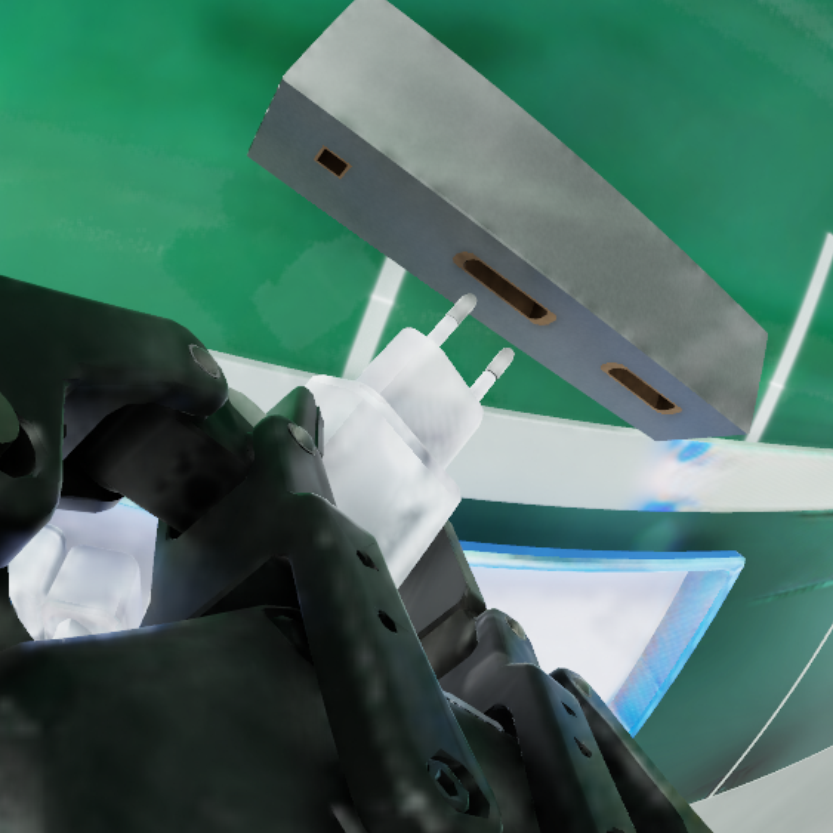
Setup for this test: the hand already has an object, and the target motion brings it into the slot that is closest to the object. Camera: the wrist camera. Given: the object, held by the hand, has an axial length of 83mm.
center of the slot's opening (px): [505, 289]
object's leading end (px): [492, 323]
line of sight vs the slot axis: 62°
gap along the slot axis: 10 mm
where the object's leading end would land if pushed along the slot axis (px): [507, 291]
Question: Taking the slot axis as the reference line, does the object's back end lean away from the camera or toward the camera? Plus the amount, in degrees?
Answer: 5° toward
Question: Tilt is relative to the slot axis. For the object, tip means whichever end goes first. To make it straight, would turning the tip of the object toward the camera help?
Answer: Yes
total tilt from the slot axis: 15°
